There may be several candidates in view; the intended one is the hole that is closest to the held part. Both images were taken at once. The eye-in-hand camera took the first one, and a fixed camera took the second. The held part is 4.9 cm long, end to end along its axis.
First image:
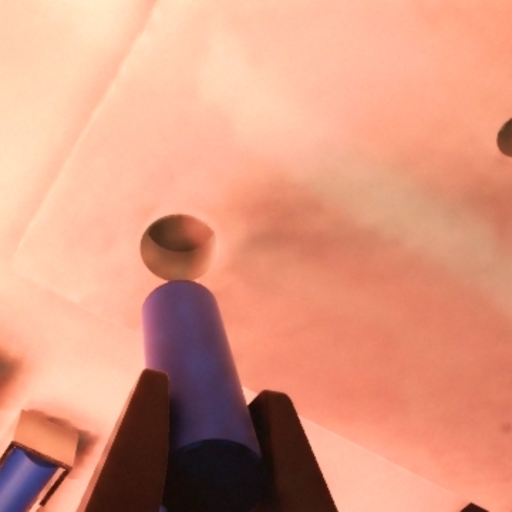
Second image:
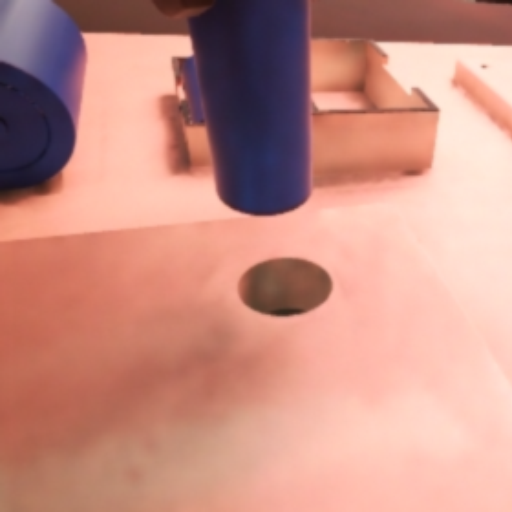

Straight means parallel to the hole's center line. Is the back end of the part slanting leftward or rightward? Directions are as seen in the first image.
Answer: It slants rightward.
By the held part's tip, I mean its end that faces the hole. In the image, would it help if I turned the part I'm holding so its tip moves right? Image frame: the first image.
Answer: Yes
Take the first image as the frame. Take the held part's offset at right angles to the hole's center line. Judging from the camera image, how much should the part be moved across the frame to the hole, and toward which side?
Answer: 0.6 mm toward the left
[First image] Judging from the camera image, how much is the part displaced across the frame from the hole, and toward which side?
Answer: 0.6 mm toward the right
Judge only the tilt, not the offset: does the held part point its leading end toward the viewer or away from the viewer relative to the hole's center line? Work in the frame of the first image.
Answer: away
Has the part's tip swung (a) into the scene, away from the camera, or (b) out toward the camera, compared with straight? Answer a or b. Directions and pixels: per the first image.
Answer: a
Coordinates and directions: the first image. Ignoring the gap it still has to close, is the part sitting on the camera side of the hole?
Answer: No
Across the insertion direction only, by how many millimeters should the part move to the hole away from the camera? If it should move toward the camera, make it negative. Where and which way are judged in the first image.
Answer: -3.6 mm
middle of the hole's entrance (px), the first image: (179, 249)
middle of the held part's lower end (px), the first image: (179, 313)
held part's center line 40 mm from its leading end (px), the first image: (203, 443)
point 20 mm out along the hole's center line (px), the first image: (177, 298)
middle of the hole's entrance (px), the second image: (285, 284)
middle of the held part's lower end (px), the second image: (265, 188)
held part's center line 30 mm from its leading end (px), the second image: (250, 13)
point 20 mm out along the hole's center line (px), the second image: (282, 195)
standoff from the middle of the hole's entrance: 1.99 cm
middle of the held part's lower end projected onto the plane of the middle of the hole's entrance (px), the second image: (270, 277)
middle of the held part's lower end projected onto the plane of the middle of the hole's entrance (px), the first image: (181, 263)
